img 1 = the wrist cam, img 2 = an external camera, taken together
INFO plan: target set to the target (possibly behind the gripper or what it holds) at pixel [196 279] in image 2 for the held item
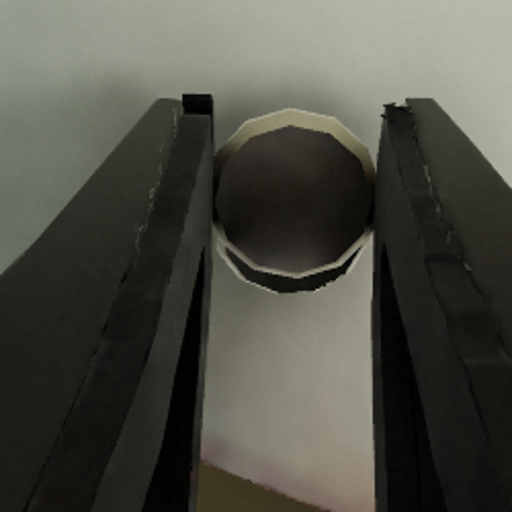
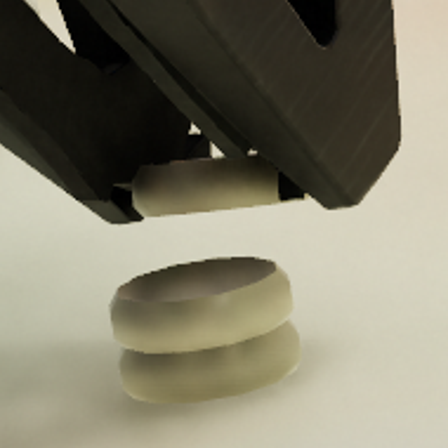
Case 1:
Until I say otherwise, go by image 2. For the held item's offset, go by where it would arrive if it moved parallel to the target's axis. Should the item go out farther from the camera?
No
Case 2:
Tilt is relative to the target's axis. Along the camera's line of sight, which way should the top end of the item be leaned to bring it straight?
Toward the camera
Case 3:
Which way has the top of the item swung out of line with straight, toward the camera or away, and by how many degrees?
Away from the camera, 11.4°
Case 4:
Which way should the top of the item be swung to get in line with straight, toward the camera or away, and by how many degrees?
Toward the camera, 11.4°
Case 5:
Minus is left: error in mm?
3.7 mm
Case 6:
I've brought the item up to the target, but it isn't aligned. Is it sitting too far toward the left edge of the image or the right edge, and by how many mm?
The right edge, 3.7 mm
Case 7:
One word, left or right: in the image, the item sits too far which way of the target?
right
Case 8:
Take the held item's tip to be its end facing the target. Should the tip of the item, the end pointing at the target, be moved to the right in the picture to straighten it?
Yes
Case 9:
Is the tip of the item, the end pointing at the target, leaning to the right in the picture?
No
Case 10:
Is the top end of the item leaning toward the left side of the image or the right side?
Right side
